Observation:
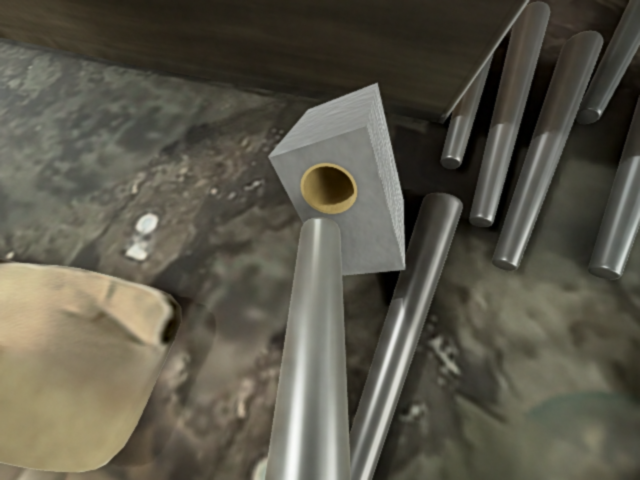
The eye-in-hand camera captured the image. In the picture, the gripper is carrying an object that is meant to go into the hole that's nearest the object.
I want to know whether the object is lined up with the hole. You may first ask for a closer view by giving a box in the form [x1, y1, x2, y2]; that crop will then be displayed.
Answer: [160, 100, 480, 420]
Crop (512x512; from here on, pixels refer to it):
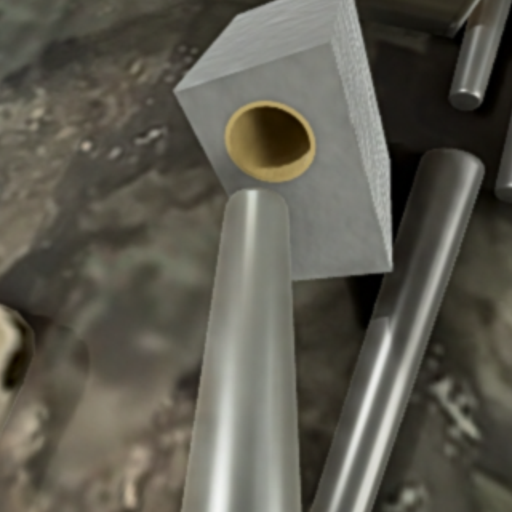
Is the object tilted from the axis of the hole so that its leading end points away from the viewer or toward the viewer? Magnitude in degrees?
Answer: 8 deg toward
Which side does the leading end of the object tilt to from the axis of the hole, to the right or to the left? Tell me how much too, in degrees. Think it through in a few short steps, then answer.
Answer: Leading end at (257, 205)
30 mm back along its center line: (247, 392)
If it were straight, that would be at (200, 369)
The difference has a component of 54.9 px to the right
At about 8.36 px/mm, that's 54.9 / 8.36 = 6.6 mm
Its tail end leans asin(6.6 / 30) = 13° that way, so its leading end points to the left
Answer: 13 deg left
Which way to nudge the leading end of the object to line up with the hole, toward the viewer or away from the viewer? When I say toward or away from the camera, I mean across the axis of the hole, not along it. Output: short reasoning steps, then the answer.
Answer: Leading end at (257, 205), hole at (269, 144)
Gap along the axis ≈ 9.1 mm
Pushed straight in, it lands at (267, 174)
Its miss has a component of 28.7 px away from the viewer
Scale that way ≈ 4.65 px/mm
Offset = 28.7 / 4.65 = 6.2 mm
Answer: Toward
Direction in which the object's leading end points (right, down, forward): [0.04, -0.80, 0.60]
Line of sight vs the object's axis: 51 deg
